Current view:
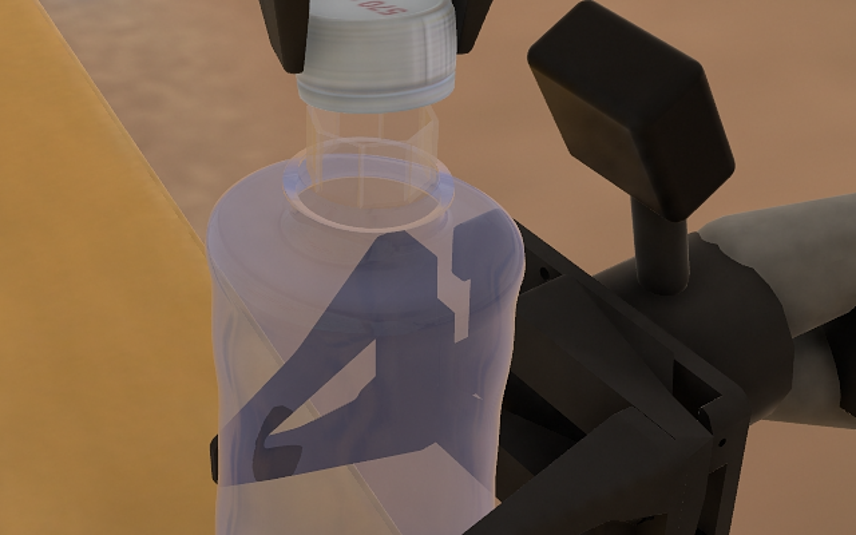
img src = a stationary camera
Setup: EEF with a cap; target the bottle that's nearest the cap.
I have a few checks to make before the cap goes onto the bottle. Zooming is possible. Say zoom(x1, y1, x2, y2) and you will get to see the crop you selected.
zoom(260, 10, 480, 230)
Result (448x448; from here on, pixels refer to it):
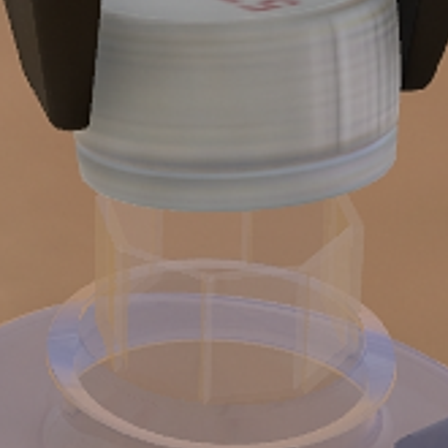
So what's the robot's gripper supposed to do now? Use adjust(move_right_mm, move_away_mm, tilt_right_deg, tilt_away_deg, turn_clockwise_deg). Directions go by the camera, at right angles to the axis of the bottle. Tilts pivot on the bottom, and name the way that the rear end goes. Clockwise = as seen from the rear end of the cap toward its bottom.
adjust(-0.8, 1.6, 5, -13, 0)
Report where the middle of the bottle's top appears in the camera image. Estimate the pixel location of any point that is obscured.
(229, 211)
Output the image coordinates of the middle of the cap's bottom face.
(238, 166)
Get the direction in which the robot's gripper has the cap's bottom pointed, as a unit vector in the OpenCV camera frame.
[0.04, 0.92, 0.38]
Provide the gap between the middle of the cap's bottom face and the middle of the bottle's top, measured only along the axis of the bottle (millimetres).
6.2
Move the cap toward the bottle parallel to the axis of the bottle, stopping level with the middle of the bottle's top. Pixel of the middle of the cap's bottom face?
(236, 219)
